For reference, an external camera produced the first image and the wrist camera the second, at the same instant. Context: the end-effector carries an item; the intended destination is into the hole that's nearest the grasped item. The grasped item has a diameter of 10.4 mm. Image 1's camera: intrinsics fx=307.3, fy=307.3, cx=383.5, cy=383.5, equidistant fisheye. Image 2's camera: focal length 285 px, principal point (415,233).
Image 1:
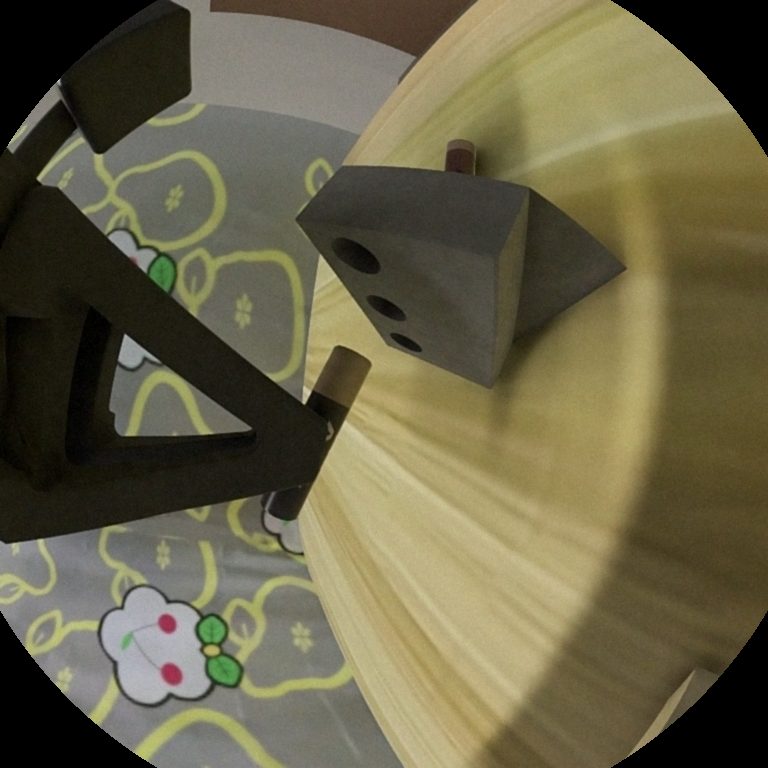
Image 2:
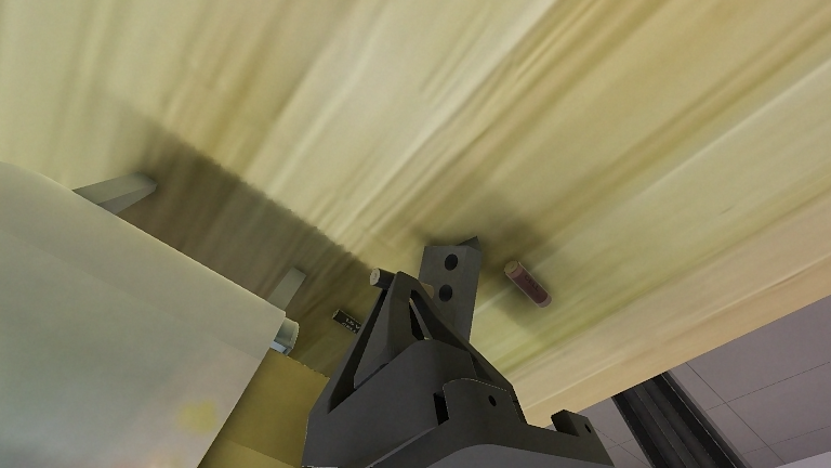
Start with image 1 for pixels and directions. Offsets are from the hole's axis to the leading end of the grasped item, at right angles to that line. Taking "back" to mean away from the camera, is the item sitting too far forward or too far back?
too far forward
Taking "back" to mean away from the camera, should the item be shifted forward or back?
back
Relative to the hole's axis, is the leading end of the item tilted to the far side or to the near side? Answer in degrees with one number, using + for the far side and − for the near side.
0
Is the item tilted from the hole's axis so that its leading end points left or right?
Left
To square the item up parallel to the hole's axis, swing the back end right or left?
Left
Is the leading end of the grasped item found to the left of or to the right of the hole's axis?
Left
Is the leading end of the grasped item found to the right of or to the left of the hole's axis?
Left
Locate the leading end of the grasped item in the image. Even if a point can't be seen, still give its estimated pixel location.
(354,354)
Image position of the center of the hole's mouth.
(386,308)
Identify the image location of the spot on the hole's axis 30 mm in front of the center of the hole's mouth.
(328,409)
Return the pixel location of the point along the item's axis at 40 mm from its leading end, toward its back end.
(283,499)
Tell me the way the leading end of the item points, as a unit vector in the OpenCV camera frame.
[0.44, -0.89, 0.12]
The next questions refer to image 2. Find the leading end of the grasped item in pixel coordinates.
(428,293)
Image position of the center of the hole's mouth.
(445,293)
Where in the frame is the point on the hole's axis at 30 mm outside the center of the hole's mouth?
(414,284)
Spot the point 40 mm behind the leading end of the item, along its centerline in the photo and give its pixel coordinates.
(379,278)
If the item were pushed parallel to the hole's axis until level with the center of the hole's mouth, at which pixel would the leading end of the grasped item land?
(443,297)
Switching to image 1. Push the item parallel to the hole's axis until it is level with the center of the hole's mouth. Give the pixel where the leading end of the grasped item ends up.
(384,303)
